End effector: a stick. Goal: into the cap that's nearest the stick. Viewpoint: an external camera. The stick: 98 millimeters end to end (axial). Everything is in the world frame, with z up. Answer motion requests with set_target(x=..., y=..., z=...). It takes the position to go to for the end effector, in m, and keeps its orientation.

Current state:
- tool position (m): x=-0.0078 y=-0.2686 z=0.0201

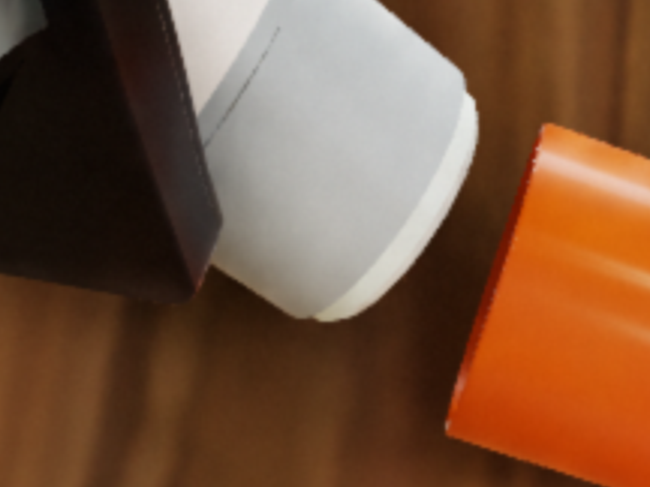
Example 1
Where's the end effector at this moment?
x=-0.0078 y=-0.2686 z=0.0201
